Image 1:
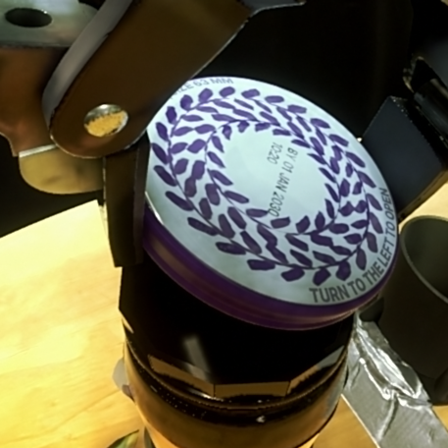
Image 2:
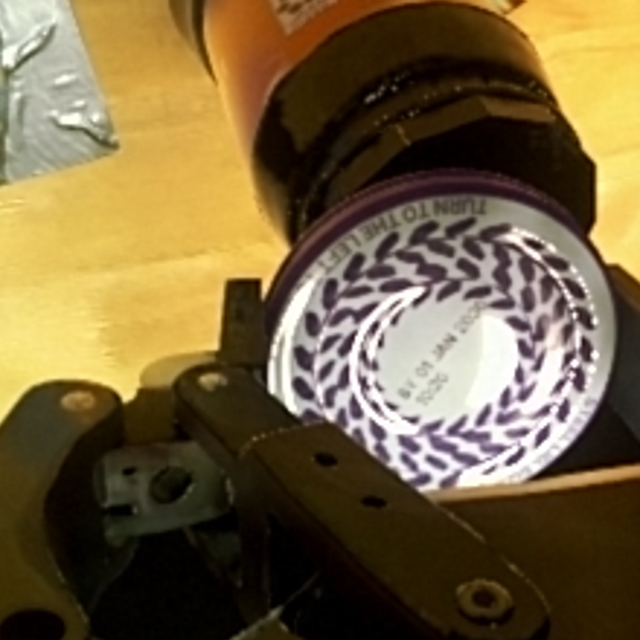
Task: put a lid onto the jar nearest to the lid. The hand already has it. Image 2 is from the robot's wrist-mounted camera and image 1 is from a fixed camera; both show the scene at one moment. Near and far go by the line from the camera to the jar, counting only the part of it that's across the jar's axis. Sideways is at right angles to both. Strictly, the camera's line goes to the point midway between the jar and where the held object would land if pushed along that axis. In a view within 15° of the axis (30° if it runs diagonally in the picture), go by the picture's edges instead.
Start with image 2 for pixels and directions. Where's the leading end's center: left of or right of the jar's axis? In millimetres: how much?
left, 13.3 mm
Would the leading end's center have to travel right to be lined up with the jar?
yes
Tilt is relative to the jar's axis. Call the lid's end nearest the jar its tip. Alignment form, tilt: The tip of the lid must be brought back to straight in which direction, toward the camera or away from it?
The tip must be brought back 25° toward the camera.
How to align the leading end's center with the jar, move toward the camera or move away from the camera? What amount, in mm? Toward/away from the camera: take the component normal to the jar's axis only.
toward, 2.6 mm
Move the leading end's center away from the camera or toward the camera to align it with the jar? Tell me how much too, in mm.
toward, 2.6 mm
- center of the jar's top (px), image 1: (238, 273)
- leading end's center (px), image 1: (264, 191)
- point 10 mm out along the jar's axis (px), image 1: (237, 243)
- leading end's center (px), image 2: (438, 342)
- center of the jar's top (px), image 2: (466, 245)
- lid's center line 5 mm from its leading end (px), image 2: (443, 354)
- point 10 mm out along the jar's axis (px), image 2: (486, 279)
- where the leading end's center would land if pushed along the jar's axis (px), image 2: (410, 285)
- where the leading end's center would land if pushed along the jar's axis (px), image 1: (262, 241)
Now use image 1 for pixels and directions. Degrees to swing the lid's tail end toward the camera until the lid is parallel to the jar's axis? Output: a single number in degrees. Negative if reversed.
-16
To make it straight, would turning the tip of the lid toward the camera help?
Yes
